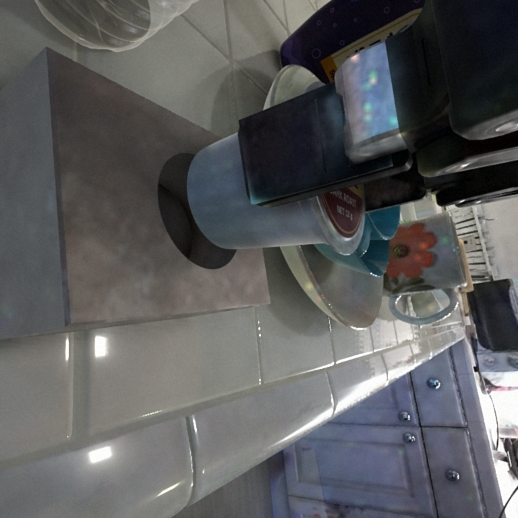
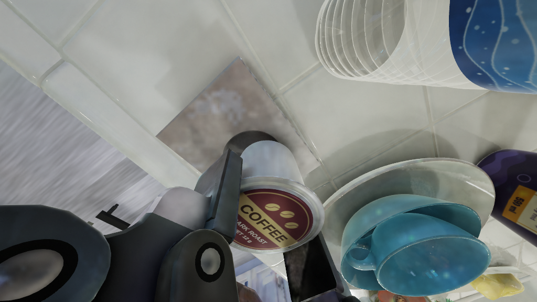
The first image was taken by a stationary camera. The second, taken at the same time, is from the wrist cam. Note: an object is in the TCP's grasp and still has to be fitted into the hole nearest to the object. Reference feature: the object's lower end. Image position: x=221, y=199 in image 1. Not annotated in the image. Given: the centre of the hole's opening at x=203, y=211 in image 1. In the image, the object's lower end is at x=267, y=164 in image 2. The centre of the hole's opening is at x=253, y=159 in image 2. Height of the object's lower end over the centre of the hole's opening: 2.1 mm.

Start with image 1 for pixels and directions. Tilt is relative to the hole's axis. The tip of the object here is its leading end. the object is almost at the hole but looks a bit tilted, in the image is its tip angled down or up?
its tip is angled up.

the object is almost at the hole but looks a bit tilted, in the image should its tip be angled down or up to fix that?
its tip should be angled down.

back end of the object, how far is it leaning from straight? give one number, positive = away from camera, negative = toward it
-3°

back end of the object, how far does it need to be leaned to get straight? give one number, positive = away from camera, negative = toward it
+3°

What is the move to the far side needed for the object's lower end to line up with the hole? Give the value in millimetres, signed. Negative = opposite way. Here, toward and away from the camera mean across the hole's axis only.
-9.5

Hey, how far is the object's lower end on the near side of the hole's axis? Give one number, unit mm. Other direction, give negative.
-9.5

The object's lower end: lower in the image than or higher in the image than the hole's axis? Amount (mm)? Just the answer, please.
1.9 mm higher

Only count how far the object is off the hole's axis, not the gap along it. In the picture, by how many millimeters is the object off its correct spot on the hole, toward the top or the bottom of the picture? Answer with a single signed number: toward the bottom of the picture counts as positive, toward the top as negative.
-1.9 mm
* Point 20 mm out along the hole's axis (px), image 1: x=250, y=194
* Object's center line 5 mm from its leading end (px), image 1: x=231, y=196
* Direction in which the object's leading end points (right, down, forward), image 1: [-0.83, 0.10, 0.54]
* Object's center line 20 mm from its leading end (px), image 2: x=266, y=183
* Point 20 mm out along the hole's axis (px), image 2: x=253, y=176
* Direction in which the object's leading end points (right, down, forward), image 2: [0.00, -0.49, 0.87]
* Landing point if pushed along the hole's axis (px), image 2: x=266, y=162
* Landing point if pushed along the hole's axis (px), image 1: x=216, y=200
